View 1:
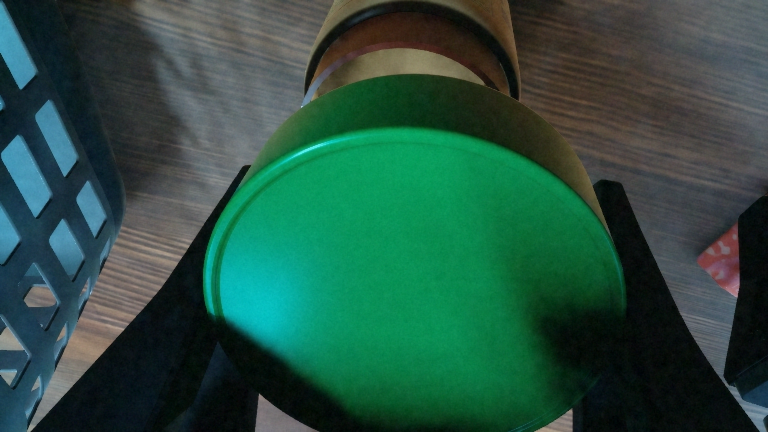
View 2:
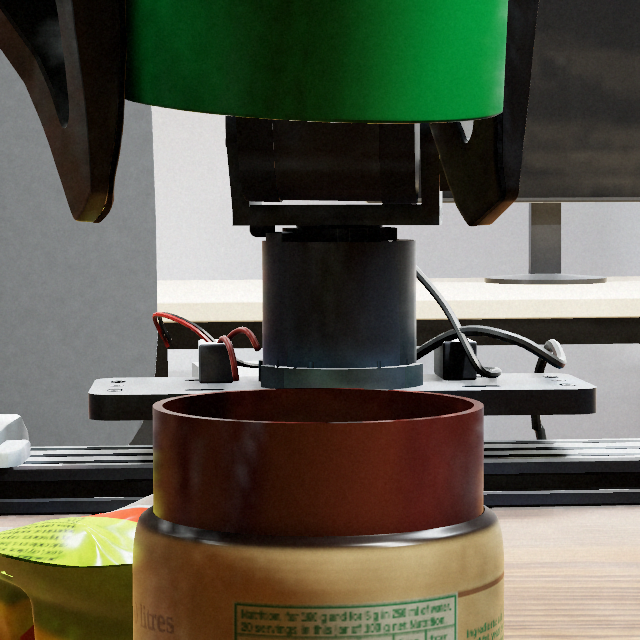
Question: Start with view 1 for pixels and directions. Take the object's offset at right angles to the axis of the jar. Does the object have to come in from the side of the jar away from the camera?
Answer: No
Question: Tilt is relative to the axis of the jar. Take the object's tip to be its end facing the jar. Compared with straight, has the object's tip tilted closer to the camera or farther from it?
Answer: Farther from the camera.
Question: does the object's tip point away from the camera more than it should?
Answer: yes
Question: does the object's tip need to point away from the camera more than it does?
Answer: no
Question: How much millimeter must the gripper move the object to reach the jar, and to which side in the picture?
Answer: 5 mm to the left
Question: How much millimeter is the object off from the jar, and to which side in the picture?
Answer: 5 mm to the right
